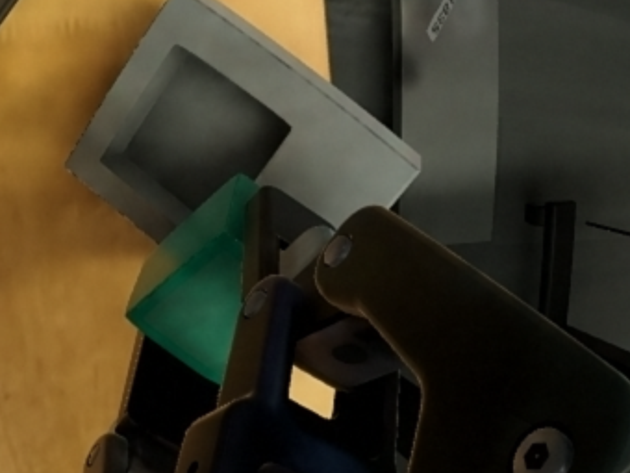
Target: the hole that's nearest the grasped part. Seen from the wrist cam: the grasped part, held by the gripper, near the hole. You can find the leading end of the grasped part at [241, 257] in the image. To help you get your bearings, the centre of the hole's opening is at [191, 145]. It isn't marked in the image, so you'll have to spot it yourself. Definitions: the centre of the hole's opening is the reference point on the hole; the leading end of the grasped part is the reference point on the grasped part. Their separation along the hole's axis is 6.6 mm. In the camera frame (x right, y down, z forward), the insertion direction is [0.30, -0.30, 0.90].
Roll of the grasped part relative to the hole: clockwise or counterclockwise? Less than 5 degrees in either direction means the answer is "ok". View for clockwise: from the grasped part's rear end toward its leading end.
Clockwise
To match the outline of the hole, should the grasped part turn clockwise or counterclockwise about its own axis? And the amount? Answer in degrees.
Counterclockwise, 11 degrees
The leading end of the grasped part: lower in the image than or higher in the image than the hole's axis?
Lower
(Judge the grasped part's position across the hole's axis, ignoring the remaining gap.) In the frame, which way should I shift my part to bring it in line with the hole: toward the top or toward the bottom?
top
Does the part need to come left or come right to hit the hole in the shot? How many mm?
Left, 15.1 mm
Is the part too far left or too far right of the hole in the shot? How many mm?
Right, 15.1 mm
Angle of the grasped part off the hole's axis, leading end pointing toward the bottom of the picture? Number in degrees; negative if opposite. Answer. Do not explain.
-16
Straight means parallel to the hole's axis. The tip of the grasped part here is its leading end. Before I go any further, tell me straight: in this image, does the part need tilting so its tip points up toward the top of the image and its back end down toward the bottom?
No
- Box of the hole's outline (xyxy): [98, 39, 295, 248]
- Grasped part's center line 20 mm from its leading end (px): [234, 307]
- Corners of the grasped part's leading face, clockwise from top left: [144, 257], [242, 166], [341, 258], [240, 334]
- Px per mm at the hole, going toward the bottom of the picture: 3.9
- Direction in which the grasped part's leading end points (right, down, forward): [0.11, -0.56, 0.82]
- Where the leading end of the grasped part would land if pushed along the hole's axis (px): [248, 250]
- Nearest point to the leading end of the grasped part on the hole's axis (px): [181, 148]
